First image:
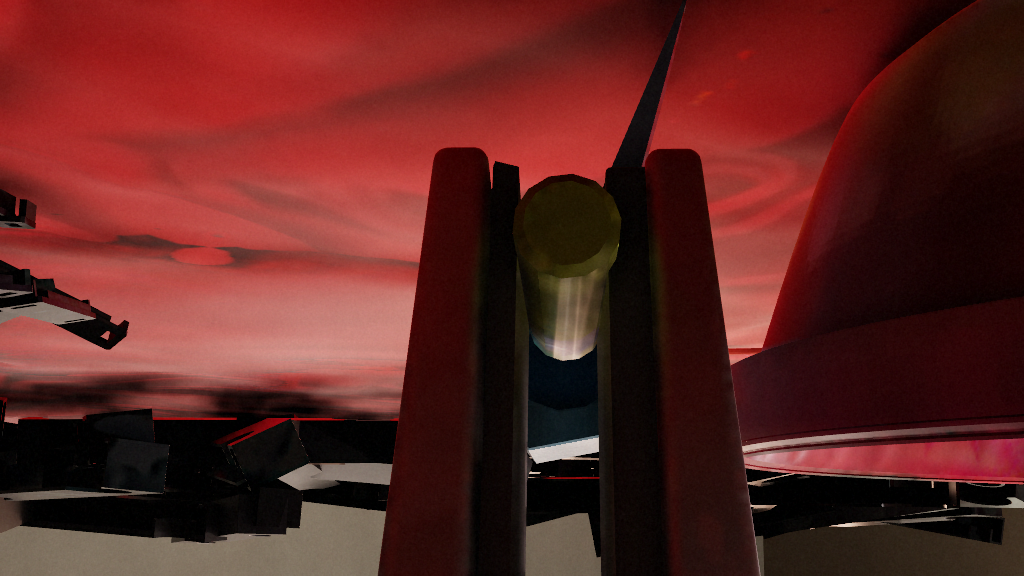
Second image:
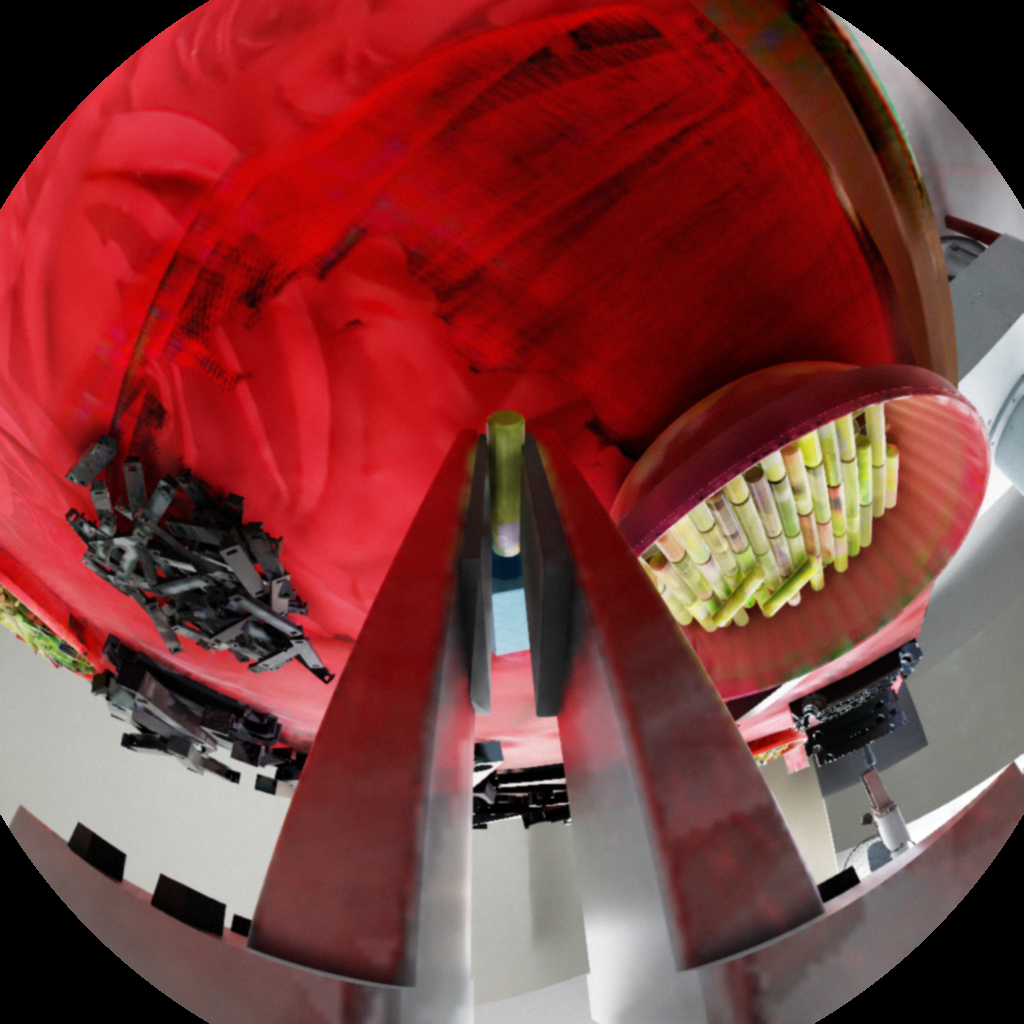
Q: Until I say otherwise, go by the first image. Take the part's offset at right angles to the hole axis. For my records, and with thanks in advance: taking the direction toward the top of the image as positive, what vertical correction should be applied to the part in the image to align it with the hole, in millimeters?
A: -1.9 mm
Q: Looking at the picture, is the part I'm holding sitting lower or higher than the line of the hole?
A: higher
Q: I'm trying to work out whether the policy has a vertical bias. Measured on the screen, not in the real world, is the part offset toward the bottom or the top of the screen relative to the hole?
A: Top
